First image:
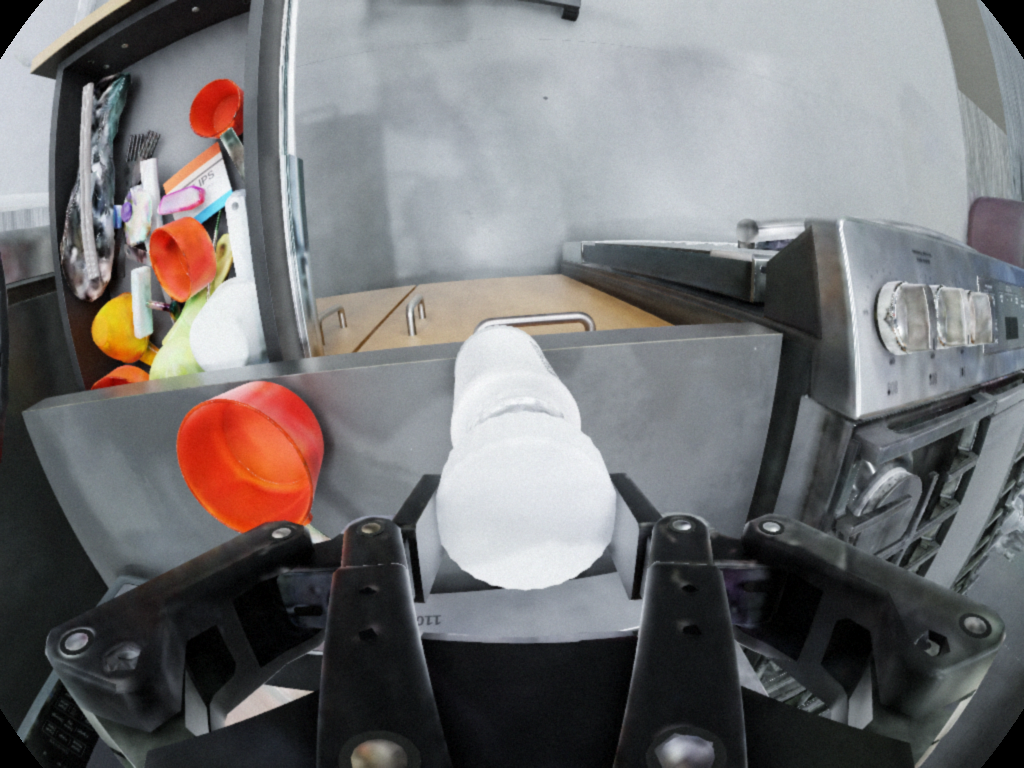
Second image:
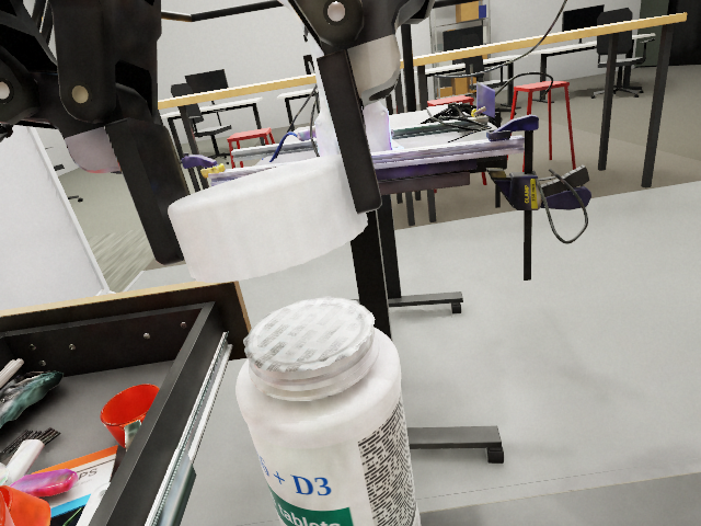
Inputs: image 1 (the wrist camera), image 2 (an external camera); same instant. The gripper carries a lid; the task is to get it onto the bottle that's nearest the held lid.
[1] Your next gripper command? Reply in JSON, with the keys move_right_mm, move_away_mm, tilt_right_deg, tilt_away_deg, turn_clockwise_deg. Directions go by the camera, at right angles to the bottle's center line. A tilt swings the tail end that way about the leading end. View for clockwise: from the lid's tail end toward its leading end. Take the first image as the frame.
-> {"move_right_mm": 2.3, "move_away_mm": 2.1, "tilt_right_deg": 5, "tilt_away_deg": 7, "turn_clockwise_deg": 0}
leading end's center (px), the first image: [524, 489]
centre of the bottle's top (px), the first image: [521, 450]
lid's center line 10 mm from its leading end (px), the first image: [525, 506]
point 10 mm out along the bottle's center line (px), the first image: [525, 463]
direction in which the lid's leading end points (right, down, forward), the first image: [0.00, -0.25, 0.97]
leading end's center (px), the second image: [281, 244]
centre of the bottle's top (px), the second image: [308, 327]
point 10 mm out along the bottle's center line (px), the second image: [302, 300]
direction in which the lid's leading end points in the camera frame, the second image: [0.25, 0.92, 0.31]
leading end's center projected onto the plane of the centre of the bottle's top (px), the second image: [300, 326]
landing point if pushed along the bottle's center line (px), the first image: [514, 446]
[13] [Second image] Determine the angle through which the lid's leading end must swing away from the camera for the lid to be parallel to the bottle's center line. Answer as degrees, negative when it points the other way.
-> 7.1
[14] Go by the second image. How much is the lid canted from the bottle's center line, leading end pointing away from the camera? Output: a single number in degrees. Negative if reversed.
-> -7.1
